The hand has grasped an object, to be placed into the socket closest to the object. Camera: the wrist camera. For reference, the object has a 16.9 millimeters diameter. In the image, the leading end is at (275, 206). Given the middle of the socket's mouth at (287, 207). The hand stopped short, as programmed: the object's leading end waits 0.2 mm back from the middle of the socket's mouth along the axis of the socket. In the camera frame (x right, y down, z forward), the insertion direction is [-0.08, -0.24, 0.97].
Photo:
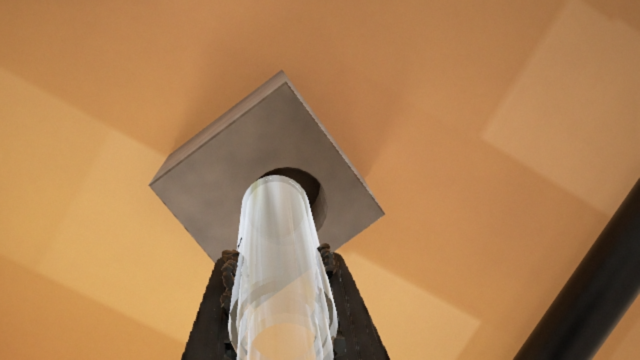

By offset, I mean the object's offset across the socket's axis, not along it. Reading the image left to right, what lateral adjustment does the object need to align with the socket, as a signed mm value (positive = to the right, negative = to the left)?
+2.9 mm
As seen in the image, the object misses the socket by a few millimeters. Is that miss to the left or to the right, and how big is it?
To the left, 2.9 mm
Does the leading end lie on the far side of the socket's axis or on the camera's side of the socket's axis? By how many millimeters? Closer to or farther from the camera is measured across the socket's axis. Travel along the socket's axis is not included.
camera's side, 0.5 mm
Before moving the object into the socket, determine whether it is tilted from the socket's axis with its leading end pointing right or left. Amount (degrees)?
0°
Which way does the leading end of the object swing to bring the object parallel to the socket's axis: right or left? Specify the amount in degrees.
0°
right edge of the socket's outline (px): (327, 203)
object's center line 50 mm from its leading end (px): (280, 281)
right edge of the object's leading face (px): (308, 203)
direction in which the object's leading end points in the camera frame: [-0.08, -0.23, 0.97]
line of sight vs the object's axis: 16°
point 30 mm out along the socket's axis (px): (291, 246)
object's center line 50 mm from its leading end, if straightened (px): (279, 283)
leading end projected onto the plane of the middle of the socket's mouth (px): (275, 206)
